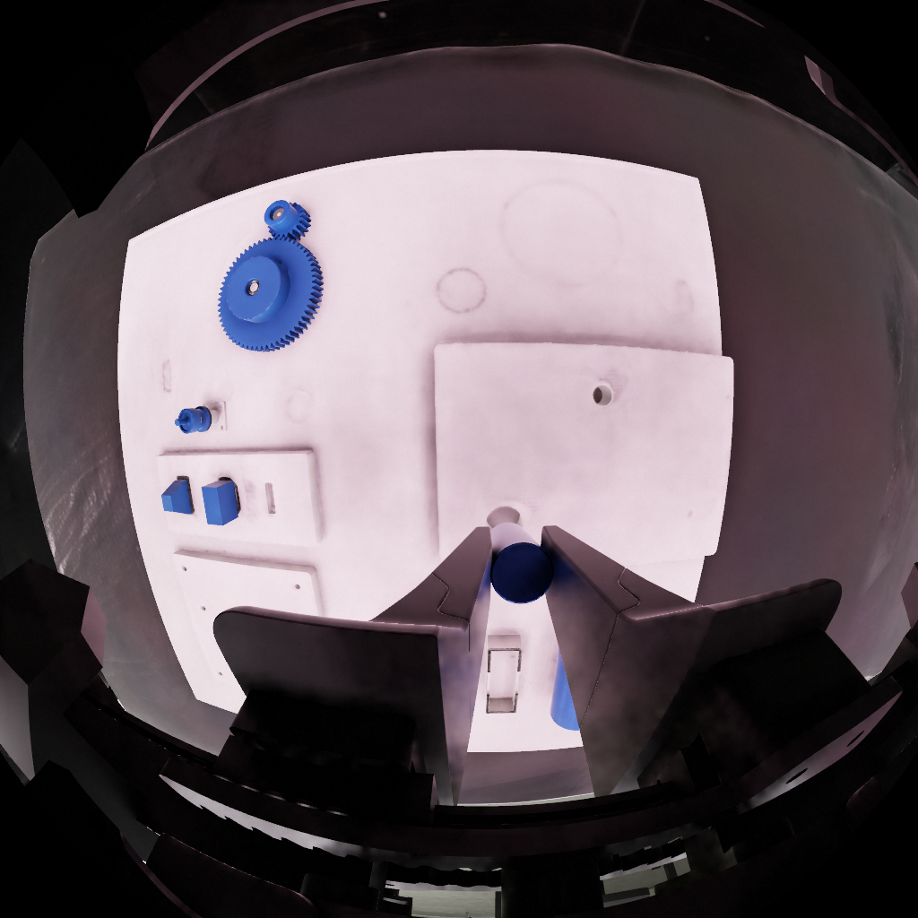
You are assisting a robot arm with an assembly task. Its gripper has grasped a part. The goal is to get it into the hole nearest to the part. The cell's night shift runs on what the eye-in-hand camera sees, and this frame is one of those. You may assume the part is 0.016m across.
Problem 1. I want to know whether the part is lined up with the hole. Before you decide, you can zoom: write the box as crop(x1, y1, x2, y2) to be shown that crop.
crop(350, 380, 620, 650)
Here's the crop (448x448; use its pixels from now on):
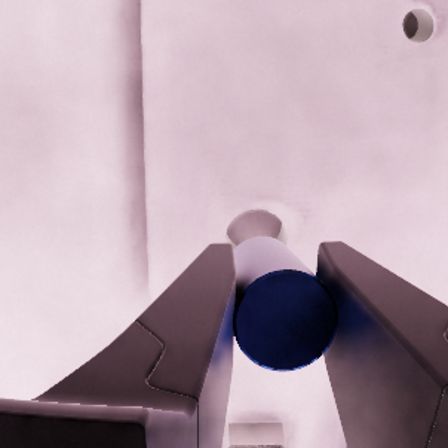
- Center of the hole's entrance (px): [256, 238]
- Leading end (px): [261, 270]
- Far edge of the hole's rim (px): [261, 267]
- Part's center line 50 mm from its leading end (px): [286, 322]
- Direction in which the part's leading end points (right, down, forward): [0.05, 0.07, 1.00]
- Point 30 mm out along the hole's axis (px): [263, 282]
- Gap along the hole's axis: 31.8 mm
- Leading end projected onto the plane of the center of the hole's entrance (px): [253, 226]
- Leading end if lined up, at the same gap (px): [264, 285]
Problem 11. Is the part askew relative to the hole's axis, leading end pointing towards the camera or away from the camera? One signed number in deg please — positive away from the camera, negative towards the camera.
13
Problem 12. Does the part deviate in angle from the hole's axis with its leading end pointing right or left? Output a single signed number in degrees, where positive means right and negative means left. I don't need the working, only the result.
-3
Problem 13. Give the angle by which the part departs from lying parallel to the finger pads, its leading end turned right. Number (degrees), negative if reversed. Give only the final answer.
0
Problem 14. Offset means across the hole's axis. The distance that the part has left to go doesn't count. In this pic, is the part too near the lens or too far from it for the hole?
Too near
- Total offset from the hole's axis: 3.8 mm
